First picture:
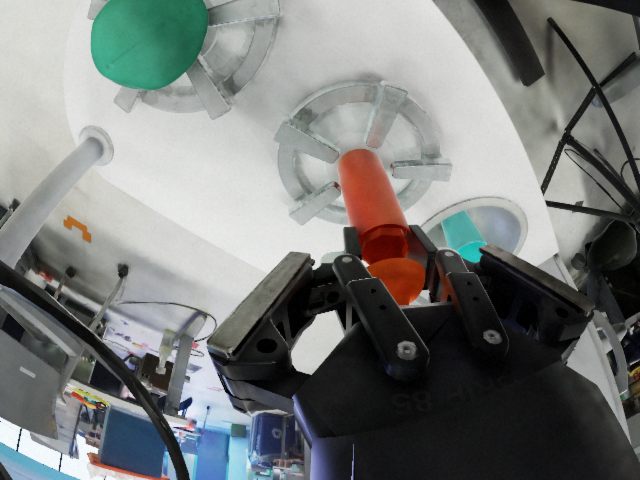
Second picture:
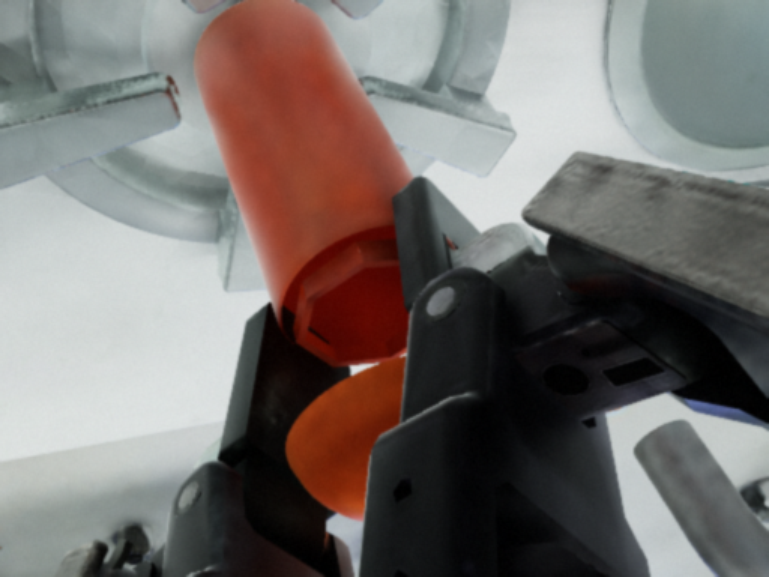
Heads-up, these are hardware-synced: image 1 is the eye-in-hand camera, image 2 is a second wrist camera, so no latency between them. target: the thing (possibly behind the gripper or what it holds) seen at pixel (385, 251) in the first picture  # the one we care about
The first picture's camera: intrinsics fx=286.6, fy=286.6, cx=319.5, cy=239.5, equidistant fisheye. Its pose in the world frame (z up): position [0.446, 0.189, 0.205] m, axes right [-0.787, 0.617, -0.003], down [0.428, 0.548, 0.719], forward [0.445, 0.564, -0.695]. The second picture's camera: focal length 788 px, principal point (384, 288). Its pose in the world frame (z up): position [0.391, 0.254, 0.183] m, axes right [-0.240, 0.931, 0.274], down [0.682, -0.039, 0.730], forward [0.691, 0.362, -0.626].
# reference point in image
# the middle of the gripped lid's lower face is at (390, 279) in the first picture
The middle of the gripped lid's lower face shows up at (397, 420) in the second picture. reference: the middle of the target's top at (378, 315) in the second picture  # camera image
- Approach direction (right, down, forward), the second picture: [-0.27, -0.73, 0.63]
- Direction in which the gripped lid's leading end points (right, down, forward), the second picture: [-0.28, -0.74, 0.61]
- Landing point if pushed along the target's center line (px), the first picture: (384, 246)
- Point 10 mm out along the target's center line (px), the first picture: (388, 264)

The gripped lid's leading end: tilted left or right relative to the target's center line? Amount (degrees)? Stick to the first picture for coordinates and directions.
Right, 1.0°
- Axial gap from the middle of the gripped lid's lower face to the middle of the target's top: 22 mm

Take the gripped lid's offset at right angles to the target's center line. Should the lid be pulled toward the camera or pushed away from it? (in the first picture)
pushed

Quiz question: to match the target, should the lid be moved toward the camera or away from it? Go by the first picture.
Away from it
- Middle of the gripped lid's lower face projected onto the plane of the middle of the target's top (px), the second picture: (360, 311)
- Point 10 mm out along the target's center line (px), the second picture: (394, 360)
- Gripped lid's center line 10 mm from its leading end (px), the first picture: (393, 296)

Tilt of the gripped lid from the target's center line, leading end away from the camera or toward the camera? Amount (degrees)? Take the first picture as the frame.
Toward, 0.8°
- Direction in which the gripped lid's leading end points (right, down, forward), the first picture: [0.01, -0.73, 0.68]
